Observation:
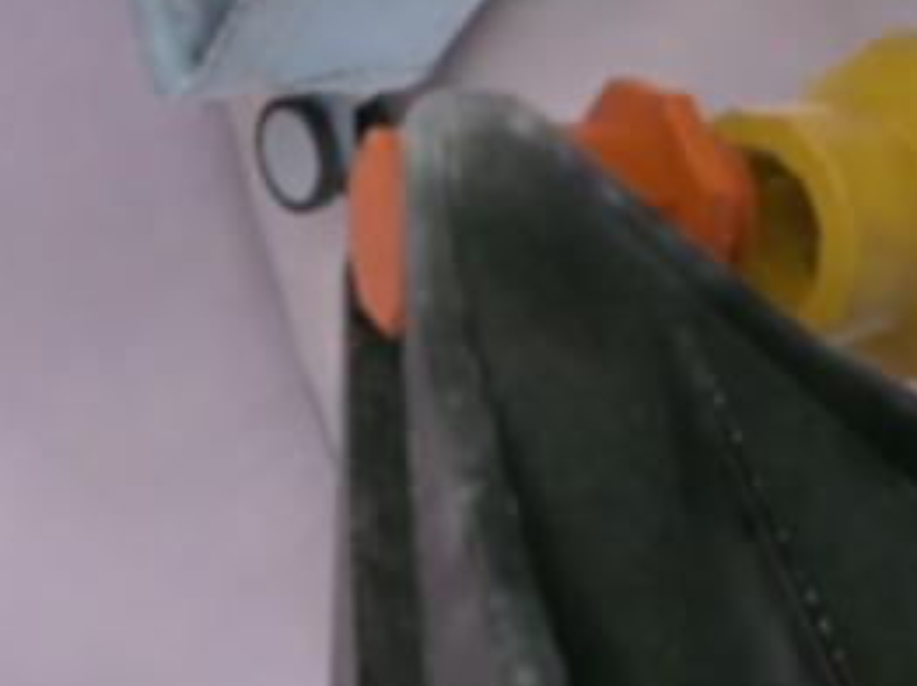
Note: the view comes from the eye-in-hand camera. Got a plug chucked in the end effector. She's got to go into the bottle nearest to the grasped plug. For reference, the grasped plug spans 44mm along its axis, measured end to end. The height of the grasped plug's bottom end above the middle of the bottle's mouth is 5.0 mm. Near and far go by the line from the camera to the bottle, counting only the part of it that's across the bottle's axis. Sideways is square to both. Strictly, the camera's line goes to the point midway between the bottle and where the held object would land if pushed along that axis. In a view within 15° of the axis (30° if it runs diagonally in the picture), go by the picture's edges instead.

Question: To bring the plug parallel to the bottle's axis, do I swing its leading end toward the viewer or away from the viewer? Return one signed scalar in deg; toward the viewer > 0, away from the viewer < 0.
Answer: -13.9
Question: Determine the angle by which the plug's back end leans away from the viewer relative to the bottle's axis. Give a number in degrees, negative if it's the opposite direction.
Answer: 13.9
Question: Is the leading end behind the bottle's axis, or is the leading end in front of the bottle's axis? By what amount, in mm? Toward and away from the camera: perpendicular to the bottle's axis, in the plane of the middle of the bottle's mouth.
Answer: Behind, 0.1 mm
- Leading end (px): [711, 205]
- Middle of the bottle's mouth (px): [742, 240]
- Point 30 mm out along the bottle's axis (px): [568, 266]
